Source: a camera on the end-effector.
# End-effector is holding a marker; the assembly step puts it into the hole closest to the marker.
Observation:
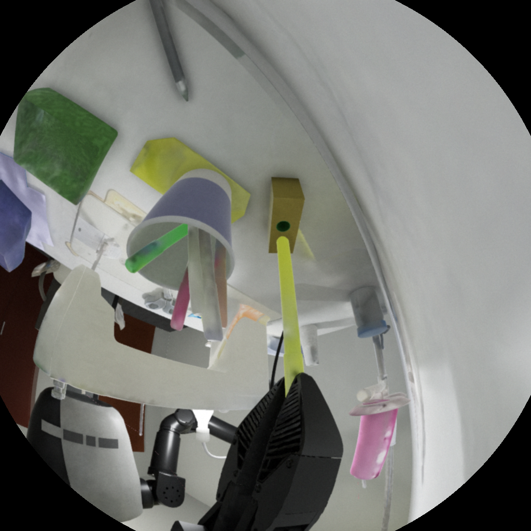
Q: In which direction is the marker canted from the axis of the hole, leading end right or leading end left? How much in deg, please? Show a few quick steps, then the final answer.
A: Leading end at [282, 239]
50 mm back along its center line: [286, 286]
If it were straight, that would be at [287, 287]
The difference has a component of 0.3 px left
At about 1.32 px/mm, that's 0.3 / 1.32 = 0.2 mm
Its rear end leans asin(0.2 / 50) = 0° that way
Final answer: 0°
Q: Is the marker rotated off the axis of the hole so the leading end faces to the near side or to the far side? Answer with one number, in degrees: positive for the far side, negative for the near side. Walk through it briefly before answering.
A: If it were straight, the marker would be seen about 46° from end-on
It's seen about 46° from end-on
Its rear end leans 46 - 46 = 0°
Final answer: 0
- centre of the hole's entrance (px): [283, 226]
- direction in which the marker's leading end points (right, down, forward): [-0.02, -0.80, 0.60]
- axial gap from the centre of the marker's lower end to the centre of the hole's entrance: 21.2 mm
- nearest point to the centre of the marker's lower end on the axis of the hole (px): [285, 242]
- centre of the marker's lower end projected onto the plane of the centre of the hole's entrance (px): [280, 223]
